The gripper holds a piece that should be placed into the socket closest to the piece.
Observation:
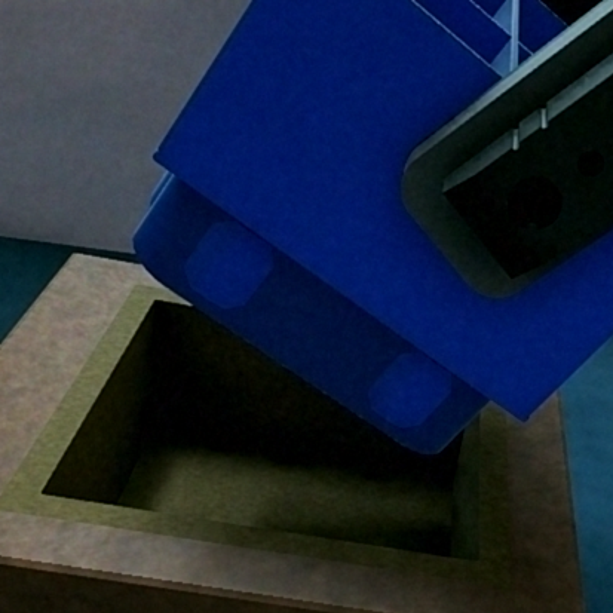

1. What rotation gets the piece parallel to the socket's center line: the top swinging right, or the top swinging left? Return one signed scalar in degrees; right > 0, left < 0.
-28

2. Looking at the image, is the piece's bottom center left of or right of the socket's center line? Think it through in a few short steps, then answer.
Bottom at x=319, y=285, socket at x=296, y=413
Gap along the axis ≈ 23.2 mm
Pushed straight in, it lands at x=305, y=399
Its miss has a component of 7.9 px right
Scale that way ≈ 5.55 px/mm
Offset = 7.9 / 5.55 = 1.4 mm
Answer: right

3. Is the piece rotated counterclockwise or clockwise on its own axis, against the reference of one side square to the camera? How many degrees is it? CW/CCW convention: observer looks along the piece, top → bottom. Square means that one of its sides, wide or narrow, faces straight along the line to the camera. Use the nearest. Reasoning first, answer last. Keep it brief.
Across its bottom, its midline runs from x=172, y=181 to x=450, y=378
Square to the camera, that would run from x=180, y=173 to x=447, y=390
So it's rolled about 9° counterclockwise
Answer: counterclockwise, 9°

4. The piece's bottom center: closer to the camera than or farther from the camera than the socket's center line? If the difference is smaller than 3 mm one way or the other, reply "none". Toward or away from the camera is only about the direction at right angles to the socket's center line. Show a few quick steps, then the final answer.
Bottom at x=319, y=285, socket at x=296, y=413
Gap along the axis ≈ 23.2 mm
Pushed straight in, it lands at x=305, y=399
Its miss has a component of 15.7 px farther from the camera
Scale that way ≈ 2.92 px/mm
Offset = 15.7 / 2.92 = 5.4 mm
Answer: farther

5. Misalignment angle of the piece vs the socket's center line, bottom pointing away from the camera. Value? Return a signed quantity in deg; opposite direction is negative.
5

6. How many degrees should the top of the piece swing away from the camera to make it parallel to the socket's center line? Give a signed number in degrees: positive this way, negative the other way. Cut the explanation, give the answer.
5

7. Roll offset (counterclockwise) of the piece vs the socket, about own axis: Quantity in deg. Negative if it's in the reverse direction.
-1
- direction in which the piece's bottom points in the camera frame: [-0.63, 0.61, 0.48]
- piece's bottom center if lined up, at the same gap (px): x=309, y=298
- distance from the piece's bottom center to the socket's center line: 5.6 mm
